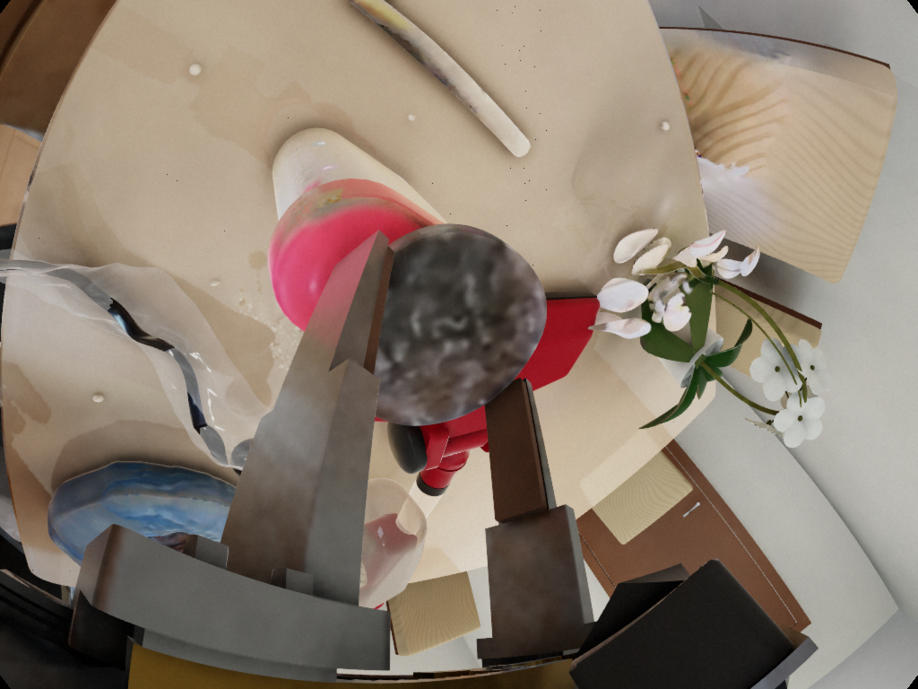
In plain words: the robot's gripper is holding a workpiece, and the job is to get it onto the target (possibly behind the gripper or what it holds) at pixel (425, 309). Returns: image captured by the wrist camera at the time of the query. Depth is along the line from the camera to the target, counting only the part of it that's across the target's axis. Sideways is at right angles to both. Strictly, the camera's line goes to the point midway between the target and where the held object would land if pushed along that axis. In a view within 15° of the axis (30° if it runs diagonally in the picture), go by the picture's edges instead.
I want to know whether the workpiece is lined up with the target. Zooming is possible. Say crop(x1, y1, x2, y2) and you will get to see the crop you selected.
crop(230, 60, 750, 580)
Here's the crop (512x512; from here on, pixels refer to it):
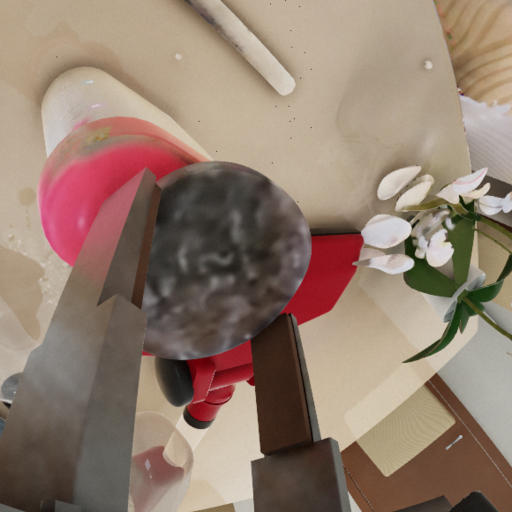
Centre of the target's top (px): [191, 245]
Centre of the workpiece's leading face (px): [206, 266]
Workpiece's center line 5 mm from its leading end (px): [210, 274]
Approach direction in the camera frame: [-0.44, -0.64, 0.63]
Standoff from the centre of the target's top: 10.9 mm
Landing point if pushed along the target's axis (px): [192, 245]
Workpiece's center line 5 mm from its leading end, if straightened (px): [213, 276]

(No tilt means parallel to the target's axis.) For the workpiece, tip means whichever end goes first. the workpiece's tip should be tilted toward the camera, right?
yes

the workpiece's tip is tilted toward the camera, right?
no

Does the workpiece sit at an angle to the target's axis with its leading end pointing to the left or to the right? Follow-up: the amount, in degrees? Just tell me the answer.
2.2° right
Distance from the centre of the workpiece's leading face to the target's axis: 0.4 mm
